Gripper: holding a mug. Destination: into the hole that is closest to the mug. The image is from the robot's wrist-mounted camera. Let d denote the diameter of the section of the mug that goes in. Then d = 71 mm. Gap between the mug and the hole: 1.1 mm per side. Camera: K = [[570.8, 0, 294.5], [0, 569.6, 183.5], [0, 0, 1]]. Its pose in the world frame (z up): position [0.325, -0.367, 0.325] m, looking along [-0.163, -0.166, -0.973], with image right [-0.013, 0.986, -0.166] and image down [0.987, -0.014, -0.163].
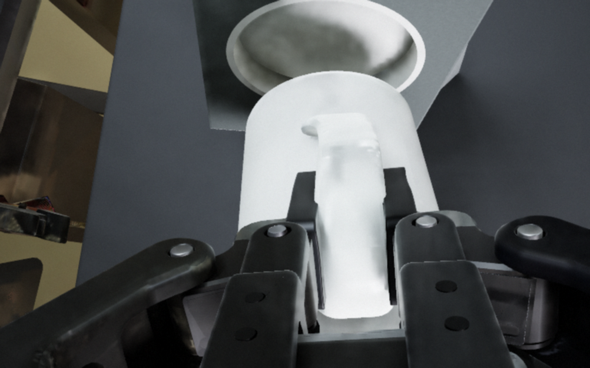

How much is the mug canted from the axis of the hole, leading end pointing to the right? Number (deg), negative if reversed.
-6

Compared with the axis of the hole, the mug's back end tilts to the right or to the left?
Right

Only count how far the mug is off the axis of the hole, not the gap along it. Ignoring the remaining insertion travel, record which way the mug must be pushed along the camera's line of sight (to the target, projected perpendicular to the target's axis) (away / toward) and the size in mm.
Toward, 21.4 mm

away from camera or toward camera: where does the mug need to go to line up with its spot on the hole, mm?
toward camera, 21.4 mm

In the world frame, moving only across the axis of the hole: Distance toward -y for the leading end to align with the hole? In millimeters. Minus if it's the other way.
-0.4

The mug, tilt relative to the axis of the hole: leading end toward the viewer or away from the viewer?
Away

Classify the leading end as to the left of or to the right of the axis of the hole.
Right

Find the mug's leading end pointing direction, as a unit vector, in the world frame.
[-0.92, -0.12, -0.38]

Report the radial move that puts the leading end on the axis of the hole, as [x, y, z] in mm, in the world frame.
[-4.8, 0.4, 21.0]
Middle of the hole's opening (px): (324, 61)
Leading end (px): (328, 125)
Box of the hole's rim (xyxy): [233, 0, 417, 106]
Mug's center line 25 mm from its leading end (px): (332, 174)
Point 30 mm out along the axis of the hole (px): (322, 127)
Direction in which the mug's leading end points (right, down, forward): [-0.04, -0.84, 0.54]
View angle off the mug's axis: 52°
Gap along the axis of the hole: 17.7 mm
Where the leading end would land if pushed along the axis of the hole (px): (329, 89)
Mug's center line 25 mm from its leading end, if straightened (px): (326, 179)
